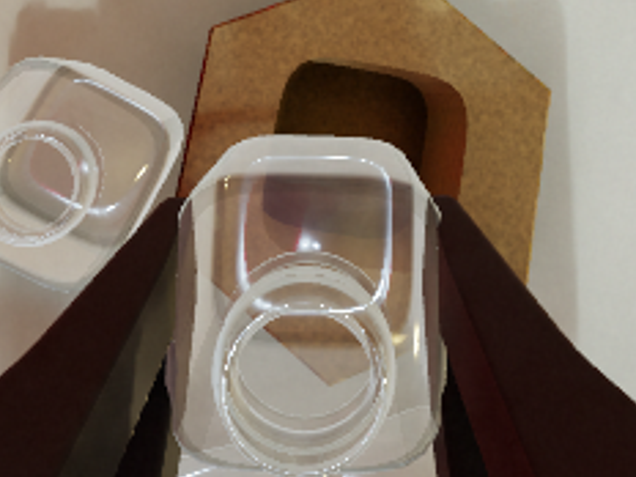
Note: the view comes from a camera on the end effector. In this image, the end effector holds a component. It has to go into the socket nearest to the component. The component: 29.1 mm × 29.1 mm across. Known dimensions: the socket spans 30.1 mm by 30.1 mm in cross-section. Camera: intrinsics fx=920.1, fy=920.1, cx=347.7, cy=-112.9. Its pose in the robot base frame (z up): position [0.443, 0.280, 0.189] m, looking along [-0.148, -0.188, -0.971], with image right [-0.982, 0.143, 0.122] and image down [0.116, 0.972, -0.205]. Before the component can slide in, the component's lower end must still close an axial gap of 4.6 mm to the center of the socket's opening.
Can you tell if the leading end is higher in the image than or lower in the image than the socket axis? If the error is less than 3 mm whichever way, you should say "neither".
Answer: lower
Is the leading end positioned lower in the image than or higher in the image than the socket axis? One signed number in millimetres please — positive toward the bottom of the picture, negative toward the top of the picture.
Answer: +9.7
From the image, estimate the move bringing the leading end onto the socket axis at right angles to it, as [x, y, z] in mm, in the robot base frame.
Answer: [-9.9, -8.4, 0.0]
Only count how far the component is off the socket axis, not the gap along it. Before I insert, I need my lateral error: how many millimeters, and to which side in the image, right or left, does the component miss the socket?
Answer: 8.6 mm, left
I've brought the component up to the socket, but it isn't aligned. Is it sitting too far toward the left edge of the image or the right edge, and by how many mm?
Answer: The left edge, 8.6 mm
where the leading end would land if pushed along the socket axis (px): (311, 230)
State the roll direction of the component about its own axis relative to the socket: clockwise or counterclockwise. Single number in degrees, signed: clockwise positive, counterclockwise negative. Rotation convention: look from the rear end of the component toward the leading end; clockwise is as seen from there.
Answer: -9
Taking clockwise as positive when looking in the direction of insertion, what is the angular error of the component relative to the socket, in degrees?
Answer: -9°
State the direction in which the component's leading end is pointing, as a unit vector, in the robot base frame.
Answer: [-0.11, -0.03, -0.99]
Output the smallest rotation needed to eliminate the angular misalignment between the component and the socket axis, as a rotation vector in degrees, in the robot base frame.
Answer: [2, -6, 0]
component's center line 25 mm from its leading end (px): (310, 280)
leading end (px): (313, 235)
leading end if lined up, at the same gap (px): (371, 165)
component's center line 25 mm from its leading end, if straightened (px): (331, 269)
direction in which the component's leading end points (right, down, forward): [-0.02, 0.16, 0.99]
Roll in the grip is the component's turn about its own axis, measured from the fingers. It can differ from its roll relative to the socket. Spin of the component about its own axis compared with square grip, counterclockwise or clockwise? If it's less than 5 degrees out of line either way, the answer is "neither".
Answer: neither
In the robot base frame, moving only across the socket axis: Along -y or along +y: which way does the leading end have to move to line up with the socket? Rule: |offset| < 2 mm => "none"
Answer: -y
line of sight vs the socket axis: 9 degrees
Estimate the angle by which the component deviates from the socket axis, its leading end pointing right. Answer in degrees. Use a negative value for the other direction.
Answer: +6
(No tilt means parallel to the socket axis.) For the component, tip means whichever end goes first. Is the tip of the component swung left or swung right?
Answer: It's swung right.
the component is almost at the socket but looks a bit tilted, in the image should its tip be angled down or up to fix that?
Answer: its tip should be angled down.
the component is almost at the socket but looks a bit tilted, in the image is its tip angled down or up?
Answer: its tip is angled up.
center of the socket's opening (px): (366, 163)
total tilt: 6 degrees
